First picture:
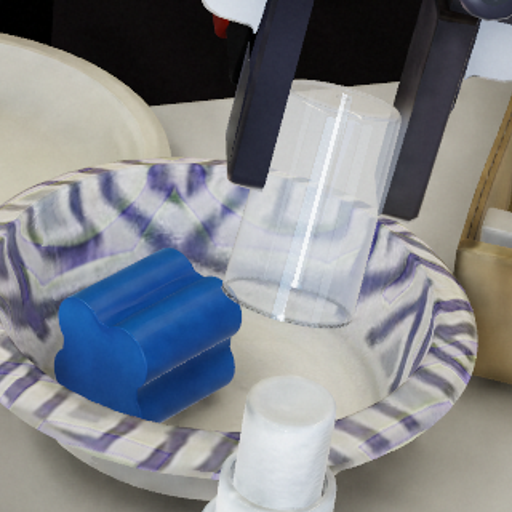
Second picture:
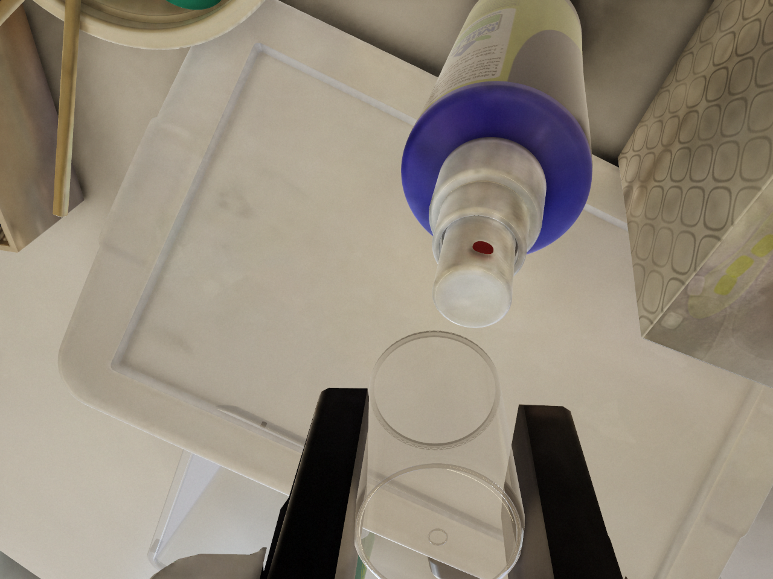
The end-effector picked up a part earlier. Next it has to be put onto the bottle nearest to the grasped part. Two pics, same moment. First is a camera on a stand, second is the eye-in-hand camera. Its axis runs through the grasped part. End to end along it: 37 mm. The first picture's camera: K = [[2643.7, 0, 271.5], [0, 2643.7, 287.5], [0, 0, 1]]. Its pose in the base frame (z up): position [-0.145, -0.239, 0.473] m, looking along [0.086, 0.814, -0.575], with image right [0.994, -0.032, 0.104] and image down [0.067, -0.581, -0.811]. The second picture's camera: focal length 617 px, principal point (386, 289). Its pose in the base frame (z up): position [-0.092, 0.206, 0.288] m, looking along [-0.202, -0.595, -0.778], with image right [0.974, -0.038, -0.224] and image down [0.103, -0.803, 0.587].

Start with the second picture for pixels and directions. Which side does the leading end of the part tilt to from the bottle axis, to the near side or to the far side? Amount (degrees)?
far side, 19°
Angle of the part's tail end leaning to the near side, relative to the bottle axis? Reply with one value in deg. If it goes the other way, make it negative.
+19
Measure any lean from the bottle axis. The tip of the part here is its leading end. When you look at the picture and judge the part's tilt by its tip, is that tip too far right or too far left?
The tip is too far left.
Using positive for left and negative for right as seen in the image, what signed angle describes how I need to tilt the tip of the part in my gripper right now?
-7°
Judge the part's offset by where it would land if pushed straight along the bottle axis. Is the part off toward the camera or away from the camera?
away from the camera
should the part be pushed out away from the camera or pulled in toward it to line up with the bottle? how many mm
pulled in toward the camera, 3.7 mm
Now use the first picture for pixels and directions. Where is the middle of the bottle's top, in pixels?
(292, 400)
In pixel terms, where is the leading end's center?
(287, 303)
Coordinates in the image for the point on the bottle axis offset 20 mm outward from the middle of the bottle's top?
(304, 308)
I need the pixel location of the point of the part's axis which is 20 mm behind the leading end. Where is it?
(316, 193)
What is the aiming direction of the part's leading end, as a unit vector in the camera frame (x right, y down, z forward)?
[-0.25, 0.93, 0.27]
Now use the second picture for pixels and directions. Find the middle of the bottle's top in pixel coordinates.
(470, 299)
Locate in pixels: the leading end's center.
(434, 391)
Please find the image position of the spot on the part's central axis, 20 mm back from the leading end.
(435, 456)
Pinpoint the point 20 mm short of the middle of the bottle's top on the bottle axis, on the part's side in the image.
(457, 367)
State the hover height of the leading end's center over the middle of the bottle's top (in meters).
0.0233 m
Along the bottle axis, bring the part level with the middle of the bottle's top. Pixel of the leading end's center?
(452, 310)
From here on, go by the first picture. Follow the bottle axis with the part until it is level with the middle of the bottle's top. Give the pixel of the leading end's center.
(272, 410)
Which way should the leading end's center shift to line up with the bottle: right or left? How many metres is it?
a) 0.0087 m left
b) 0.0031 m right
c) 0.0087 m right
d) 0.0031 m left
b
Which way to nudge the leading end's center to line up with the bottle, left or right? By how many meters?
right, 0.0031 m
